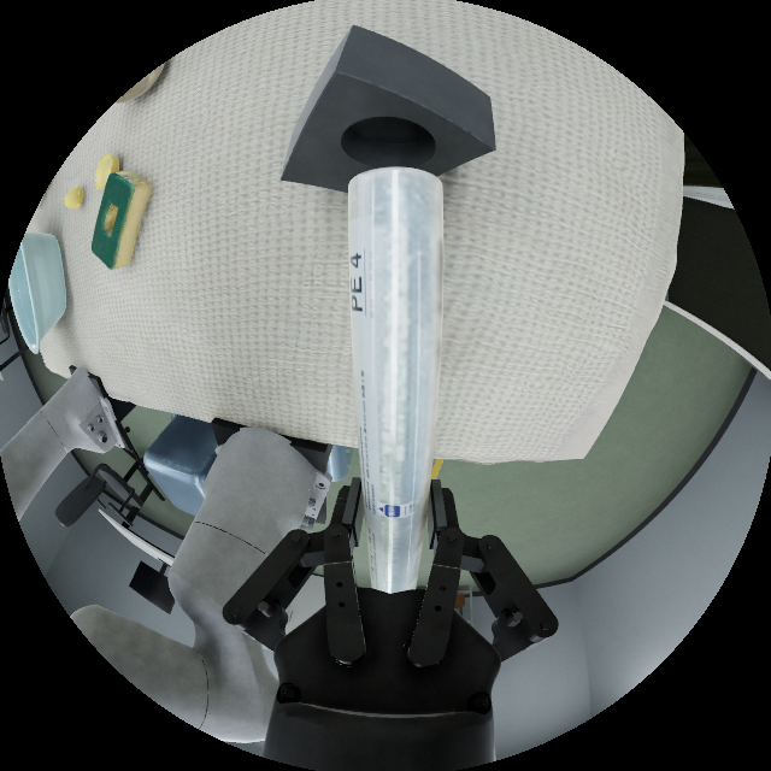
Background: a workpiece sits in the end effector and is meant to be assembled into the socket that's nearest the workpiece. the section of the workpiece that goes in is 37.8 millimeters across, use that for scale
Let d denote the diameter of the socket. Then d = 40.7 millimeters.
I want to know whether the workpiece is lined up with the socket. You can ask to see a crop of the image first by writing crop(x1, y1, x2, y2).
crop(200, 0, 670, 470)
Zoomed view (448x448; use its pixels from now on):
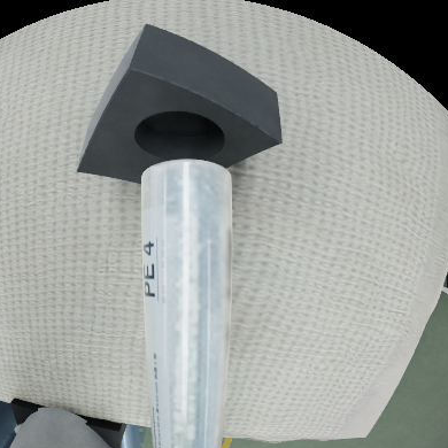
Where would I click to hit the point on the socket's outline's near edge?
[181, 111]
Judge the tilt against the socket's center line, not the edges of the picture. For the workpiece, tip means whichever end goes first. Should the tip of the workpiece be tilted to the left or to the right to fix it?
The tip should be tilted to the right.
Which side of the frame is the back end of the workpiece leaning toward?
Right
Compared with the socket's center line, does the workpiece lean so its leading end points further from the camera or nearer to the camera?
nearer
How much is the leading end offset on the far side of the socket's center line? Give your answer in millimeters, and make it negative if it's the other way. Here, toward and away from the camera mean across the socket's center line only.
-0.4
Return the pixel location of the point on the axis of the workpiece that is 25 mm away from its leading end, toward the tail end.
[187, 227]
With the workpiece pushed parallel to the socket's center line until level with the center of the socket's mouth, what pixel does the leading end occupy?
[189, 139]
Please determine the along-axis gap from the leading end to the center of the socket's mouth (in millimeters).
20.7
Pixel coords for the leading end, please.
[186, 174]
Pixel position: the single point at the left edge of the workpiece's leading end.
[141, 175]
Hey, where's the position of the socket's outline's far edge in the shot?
[177, 160]
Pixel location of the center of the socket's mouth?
[179, 139]
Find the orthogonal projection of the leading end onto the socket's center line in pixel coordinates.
[175, 173]
